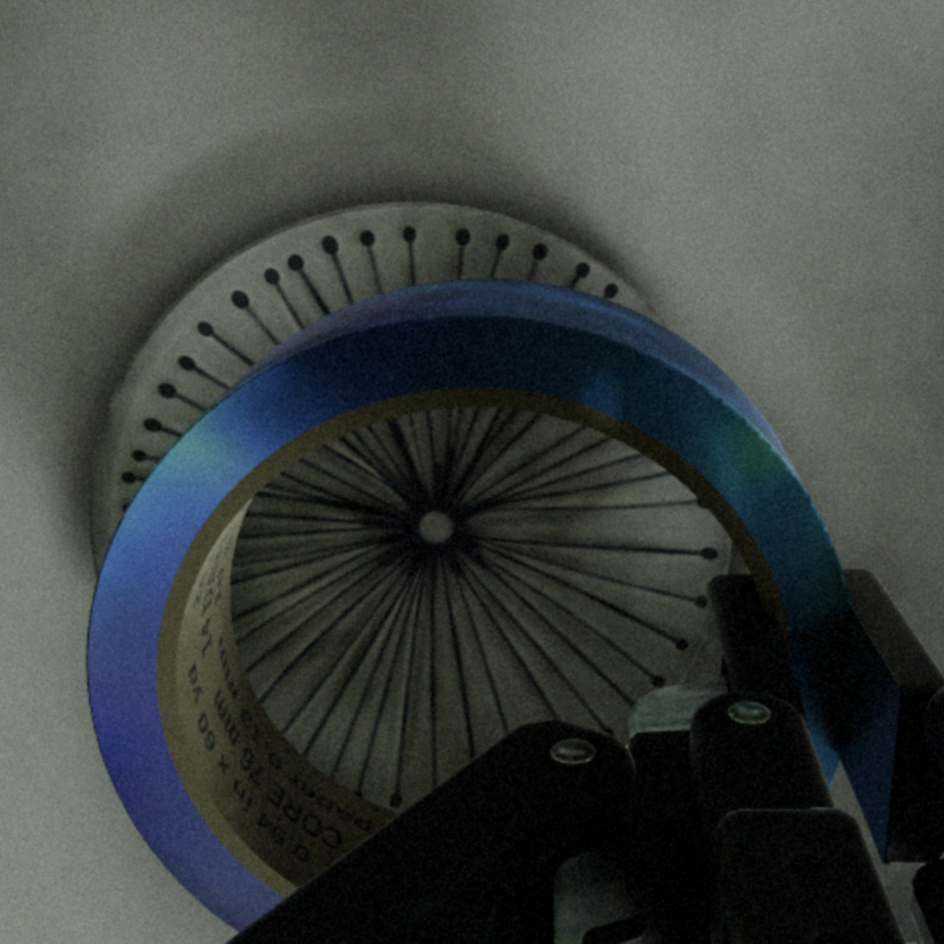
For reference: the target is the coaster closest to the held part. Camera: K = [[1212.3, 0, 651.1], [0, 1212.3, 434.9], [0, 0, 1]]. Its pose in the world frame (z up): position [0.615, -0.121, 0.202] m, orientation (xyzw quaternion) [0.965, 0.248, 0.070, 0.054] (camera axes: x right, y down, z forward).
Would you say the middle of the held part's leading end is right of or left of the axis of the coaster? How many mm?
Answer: right, 11.6 mm
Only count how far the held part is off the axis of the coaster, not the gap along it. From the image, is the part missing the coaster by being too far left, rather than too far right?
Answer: No
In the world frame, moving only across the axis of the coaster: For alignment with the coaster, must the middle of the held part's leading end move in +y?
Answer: yes
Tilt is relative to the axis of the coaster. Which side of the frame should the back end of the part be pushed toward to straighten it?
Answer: Right
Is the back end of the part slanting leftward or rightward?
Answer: It slants leftward.
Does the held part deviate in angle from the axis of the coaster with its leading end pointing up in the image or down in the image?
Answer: up
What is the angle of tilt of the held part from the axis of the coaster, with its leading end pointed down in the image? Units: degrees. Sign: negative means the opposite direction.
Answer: -9
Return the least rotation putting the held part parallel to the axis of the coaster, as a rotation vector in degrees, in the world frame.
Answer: [-9, -2, 0]
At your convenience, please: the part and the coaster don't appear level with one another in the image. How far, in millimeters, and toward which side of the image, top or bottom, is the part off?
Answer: Toward the bottom, 7.8 mm
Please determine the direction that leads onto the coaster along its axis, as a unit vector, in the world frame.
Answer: [0.00, 0.00, -1.00]
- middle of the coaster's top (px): [420, 525]
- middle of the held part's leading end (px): [491, 607]
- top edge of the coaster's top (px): [411, 199]
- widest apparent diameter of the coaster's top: 647 px
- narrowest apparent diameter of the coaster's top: 623 px
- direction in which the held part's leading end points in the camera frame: [-0.06, -0.30, 0.95]
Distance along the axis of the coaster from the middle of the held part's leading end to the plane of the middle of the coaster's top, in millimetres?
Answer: Unclear from nearly end-on: roughly 15 to 36 mm. A side view would help.
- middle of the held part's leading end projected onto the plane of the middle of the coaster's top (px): [494, 570]
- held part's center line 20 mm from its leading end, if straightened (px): [488, 650]
